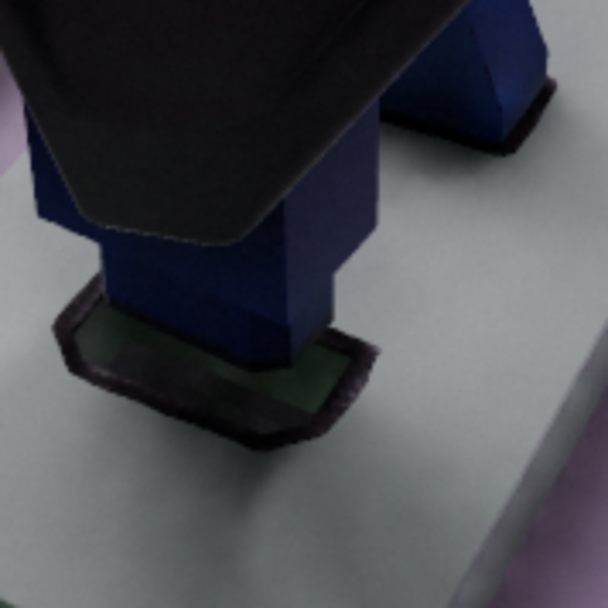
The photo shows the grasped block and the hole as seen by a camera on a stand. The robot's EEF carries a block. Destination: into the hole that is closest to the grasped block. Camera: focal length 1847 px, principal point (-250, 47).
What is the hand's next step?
Twist the block 6 deg counterclockwise, as seen from its top. Then push it straight in.
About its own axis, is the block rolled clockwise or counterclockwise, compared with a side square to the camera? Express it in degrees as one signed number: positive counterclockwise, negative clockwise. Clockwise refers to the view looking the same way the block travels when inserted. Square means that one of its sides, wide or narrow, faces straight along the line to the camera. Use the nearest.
-35
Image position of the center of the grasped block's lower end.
(207, 307)
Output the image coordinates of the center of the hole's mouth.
(203, 351)
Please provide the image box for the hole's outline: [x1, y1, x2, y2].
[74, 272, 348, 433]
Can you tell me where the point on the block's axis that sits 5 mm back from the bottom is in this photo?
(204, 258)
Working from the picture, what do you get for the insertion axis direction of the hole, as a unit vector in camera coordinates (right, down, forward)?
[0.17, 0.79, 0.59]
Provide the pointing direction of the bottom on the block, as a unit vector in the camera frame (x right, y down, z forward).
[0.18, 0.80, 0.57]
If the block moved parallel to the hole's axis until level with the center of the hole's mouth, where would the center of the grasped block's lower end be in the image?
(208, 347)
